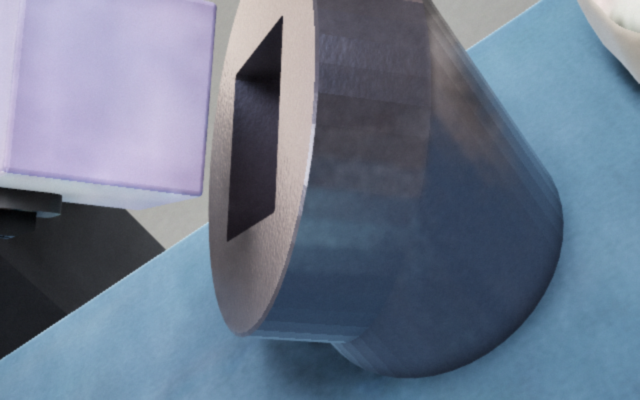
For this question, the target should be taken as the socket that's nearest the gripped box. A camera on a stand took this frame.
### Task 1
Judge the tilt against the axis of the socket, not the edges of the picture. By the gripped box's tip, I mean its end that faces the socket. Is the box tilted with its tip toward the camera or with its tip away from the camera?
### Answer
It's tilted 9° with its tip away from the camera.
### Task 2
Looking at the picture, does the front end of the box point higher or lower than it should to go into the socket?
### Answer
lower
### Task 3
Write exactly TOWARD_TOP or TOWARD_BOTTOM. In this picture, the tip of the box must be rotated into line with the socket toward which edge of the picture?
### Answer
TOWARD_TOP
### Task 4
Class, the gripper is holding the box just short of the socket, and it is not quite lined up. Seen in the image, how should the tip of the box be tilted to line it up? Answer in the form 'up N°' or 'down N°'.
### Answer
up 2°
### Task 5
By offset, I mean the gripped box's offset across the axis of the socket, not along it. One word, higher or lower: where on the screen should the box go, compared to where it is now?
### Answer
lower
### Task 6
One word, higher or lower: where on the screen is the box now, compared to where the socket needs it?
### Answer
higher
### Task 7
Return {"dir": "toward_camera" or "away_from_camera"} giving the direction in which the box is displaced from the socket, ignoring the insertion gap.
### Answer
{"dir": "away_from_camera"}
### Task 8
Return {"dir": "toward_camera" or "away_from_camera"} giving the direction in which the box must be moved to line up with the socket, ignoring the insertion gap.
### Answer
{"dir": "toward_camera"}
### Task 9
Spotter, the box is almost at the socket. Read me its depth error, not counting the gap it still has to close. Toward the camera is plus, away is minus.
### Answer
-4 mm
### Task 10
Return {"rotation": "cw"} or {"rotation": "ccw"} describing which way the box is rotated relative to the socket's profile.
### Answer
{"rotation": "cw"}
